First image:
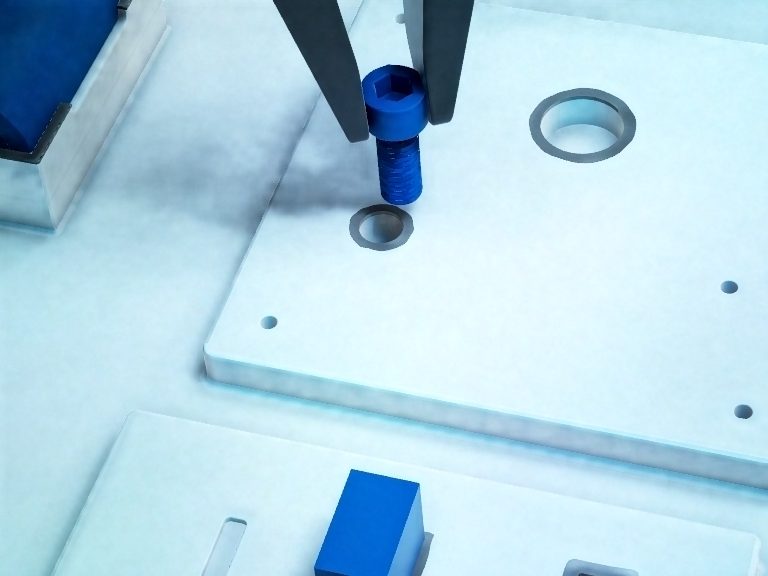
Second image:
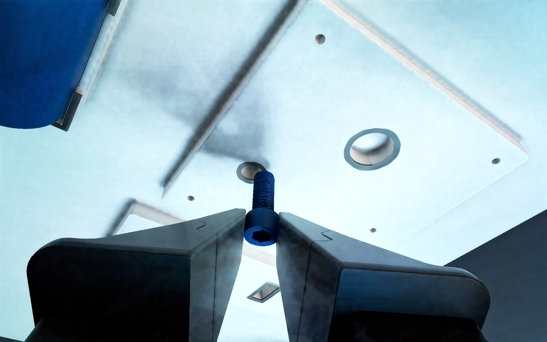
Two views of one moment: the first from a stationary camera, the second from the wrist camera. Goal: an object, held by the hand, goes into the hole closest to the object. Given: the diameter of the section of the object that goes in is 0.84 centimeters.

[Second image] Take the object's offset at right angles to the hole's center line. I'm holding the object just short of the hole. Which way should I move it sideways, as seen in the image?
Left.
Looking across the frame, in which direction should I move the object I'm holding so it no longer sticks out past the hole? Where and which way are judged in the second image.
To the left.
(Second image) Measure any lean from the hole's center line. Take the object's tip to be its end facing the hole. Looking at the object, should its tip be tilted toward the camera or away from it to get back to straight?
away
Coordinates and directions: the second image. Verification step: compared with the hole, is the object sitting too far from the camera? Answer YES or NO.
NO
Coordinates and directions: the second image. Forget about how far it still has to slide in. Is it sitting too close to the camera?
Yes
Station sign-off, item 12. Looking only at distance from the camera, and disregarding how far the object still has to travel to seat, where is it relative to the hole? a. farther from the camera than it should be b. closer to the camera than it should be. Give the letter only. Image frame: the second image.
b
